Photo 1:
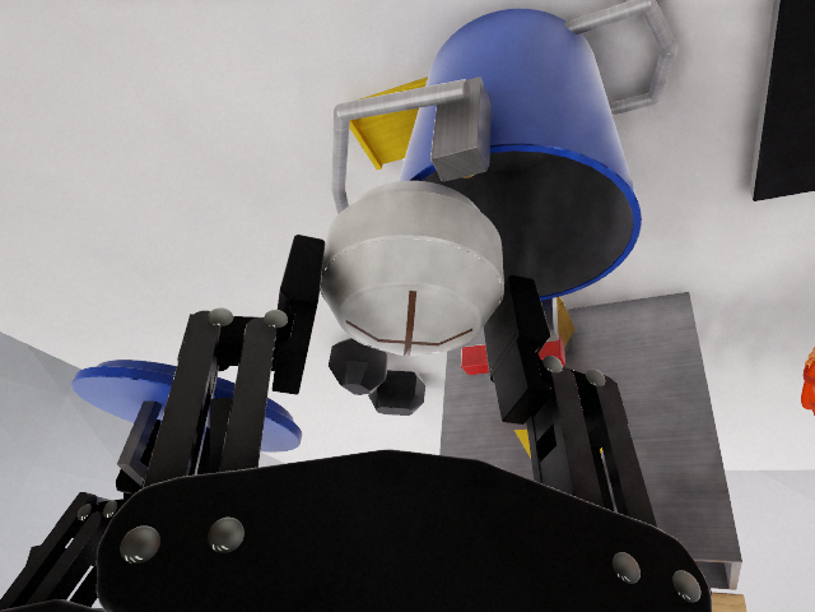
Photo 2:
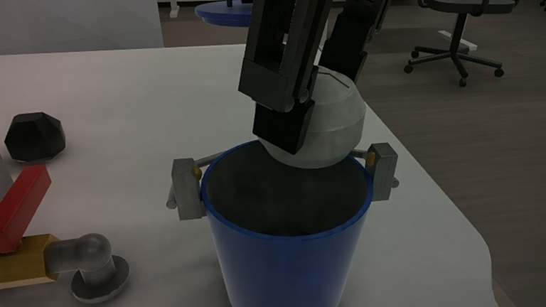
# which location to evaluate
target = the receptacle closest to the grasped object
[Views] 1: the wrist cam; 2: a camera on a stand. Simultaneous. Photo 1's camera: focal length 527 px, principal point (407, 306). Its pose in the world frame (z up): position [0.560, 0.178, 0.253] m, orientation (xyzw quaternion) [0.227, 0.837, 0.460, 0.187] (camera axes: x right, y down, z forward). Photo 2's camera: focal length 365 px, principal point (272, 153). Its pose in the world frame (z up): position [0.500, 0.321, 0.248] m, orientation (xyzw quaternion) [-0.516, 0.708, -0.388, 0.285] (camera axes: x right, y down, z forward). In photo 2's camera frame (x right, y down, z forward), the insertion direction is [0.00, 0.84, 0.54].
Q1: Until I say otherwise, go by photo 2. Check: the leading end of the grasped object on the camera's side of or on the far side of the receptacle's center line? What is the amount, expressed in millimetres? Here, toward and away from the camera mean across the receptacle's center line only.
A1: 24.2 mm to the far side
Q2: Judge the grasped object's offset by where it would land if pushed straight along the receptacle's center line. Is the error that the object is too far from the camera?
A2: Yes
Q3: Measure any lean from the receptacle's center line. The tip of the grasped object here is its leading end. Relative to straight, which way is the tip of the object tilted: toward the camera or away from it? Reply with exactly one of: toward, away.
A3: away
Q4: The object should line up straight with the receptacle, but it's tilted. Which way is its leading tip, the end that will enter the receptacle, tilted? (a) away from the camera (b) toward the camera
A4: a
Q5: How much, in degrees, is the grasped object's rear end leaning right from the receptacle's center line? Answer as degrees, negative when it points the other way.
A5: 0
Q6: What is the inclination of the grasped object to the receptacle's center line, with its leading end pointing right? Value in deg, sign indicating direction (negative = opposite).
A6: 0
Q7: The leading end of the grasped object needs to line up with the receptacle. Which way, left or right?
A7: left
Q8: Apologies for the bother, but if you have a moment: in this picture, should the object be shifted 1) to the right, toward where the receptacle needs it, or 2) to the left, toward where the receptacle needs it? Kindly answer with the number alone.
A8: 2
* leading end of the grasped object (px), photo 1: (414, 228)
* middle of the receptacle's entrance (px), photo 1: (508, 239)
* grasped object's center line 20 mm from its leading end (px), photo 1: (411, 291)
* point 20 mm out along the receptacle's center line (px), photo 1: (508, 302)
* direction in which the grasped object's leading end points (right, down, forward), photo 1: [0.05, -0.85, 0.52]
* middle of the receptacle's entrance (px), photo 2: (286, 178)
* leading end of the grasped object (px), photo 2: (307, 144)
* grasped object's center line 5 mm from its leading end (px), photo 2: (307, 134)
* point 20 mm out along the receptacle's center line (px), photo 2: (287, 133)
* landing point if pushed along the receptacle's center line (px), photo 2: (307, 147)
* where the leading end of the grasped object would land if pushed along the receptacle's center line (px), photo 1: (415, 224)
